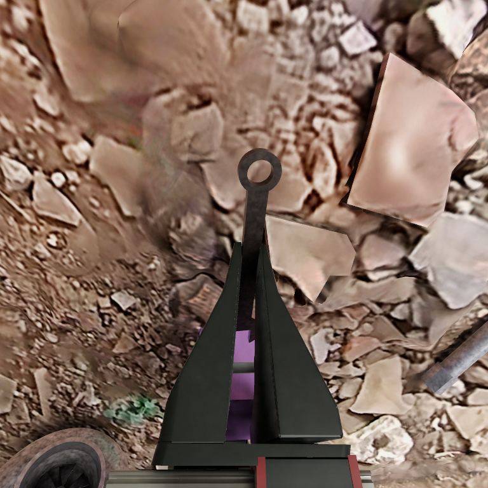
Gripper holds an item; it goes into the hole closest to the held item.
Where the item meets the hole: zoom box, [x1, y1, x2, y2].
[140, 230, 320, 410]
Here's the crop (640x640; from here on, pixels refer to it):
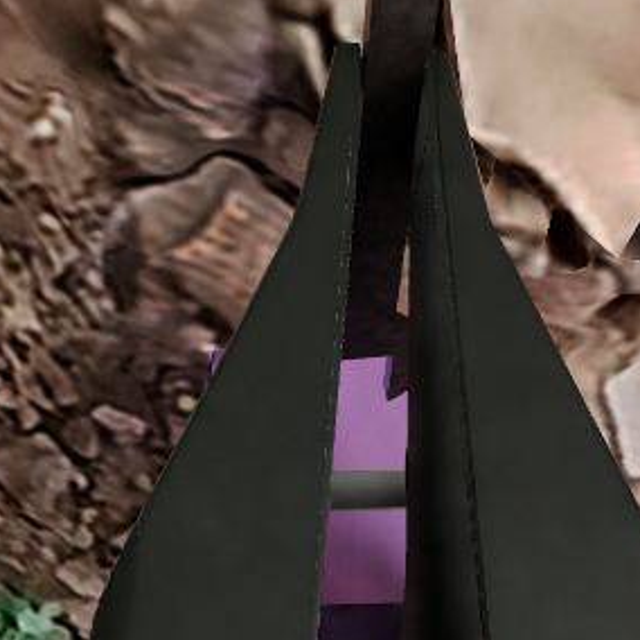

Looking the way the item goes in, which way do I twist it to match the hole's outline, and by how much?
Clockwise, 7.2°

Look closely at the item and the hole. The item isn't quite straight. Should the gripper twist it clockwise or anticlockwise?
clockwise

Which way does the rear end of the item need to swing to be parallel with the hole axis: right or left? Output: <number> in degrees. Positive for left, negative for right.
2.8

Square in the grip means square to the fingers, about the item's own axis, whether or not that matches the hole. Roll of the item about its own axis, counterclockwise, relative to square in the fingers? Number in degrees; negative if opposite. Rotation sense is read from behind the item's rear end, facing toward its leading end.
8.4

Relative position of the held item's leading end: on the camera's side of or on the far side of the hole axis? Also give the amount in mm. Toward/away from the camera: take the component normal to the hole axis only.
0.2 mm to the far side

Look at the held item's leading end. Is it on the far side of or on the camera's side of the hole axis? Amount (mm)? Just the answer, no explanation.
0.2 mm to the far side

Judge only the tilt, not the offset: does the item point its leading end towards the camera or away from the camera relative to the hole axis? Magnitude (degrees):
13.4 degrees away

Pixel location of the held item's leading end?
[358, 395]

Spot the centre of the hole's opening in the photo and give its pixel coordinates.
[343, 490]

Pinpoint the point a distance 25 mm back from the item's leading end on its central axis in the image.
[368, 304]

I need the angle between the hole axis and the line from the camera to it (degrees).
43.8

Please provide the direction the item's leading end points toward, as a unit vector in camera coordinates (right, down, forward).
[-0.07, 0.82, 0.57]

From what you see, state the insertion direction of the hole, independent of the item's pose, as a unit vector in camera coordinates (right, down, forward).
[-0.03, 0.93, 0.36]

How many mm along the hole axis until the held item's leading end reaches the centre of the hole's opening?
22.9 mm

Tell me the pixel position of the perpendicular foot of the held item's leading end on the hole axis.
[345, 395]

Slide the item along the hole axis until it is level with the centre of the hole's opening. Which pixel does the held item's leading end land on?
[355, 489]
